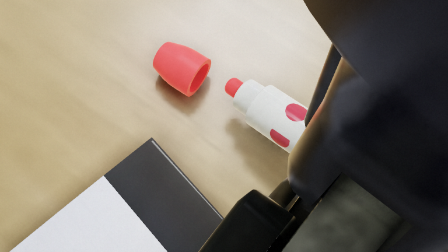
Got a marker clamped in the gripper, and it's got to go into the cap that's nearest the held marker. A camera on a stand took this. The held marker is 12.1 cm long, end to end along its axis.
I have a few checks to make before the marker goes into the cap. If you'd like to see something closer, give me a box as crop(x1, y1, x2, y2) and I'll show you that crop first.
crop(180, 0, 380, 200)
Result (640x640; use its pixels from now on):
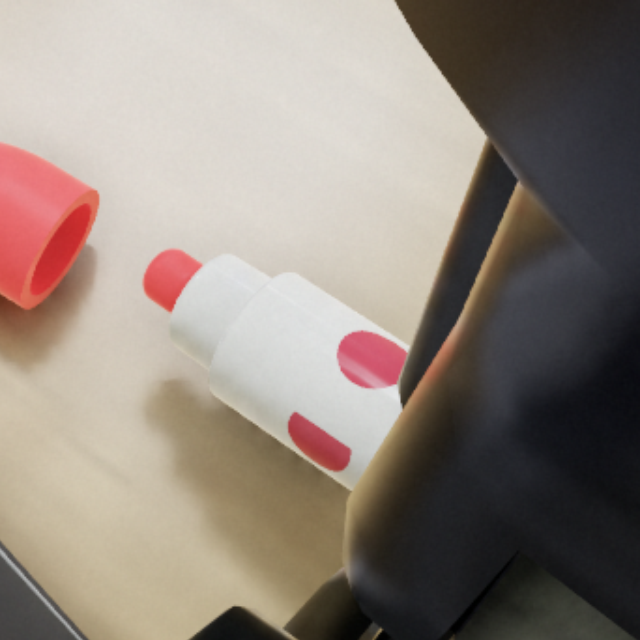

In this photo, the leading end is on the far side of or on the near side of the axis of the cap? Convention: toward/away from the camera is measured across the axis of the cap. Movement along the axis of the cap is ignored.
near side

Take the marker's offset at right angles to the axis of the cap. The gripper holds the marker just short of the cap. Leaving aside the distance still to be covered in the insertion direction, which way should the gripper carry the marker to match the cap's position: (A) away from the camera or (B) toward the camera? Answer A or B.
A

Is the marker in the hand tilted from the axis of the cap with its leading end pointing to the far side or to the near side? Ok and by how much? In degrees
12° to the far side

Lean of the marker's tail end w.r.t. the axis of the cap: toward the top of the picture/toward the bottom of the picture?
down
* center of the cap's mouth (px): [60, 249]
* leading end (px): [154, 267]
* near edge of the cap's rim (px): [48, 242]
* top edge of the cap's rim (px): [89, 203]
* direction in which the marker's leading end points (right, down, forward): [-0.75, -0.54, 0.37]
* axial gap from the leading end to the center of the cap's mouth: 13.0 mm
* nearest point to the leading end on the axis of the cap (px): [147, 303]
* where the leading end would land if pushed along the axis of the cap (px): [64, 212]
